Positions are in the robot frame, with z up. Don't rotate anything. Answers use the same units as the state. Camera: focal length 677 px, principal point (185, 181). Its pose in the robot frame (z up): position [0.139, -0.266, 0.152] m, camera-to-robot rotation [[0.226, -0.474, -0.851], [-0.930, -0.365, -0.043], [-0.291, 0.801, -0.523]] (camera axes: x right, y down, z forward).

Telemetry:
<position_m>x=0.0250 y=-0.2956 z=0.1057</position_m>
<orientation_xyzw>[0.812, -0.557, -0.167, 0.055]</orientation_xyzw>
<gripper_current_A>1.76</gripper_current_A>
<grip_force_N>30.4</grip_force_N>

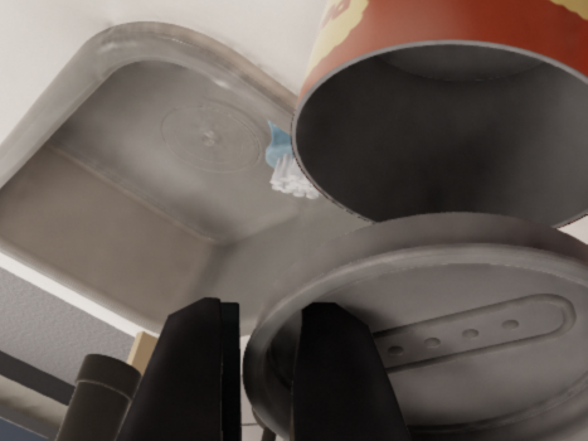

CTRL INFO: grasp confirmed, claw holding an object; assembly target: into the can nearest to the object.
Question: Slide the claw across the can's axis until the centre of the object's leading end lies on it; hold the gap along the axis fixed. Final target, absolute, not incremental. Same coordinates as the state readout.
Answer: x=0.0251 y=-0.2946 z=0.1057
